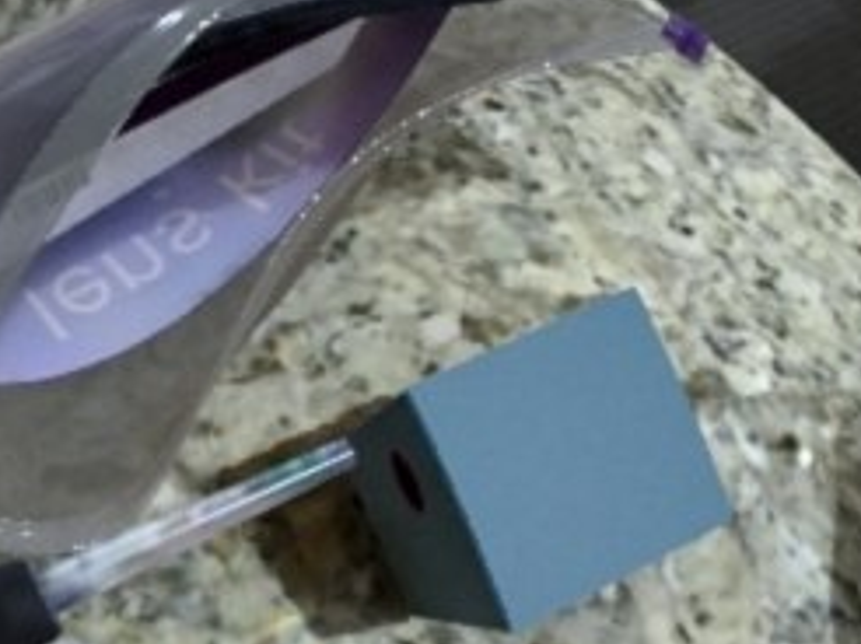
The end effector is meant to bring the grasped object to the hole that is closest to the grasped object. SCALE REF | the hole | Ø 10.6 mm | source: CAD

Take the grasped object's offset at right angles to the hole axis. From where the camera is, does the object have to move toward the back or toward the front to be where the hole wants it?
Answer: back
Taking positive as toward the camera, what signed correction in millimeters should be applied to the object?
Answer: -4 mm
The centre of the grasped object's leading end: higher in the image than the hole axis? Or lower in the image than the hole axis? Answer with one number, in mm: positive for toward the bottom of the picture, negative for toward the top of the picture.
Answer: -8
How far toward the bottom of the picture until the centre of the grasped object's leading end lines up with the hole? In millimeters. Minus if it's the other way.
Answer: 8
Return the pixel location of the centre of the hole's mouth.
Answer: [407, 482]
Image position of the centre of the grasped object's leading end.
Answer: [354, 449]
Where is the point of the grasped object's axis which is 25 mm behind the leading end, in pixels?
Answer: [216, 515]
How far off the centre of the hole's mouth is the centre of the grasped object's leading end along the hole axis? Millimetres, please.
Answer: 7 mm
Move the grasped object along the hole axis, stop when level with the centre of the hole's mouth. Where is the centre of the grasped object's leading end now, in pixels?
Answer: [391, 432]
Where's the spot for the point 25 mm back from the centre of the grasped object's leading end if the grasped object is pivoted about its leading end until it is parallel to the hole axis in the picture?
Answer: [215, 514]
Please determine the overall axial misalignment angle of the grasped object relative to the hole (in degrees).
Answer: 1 degree
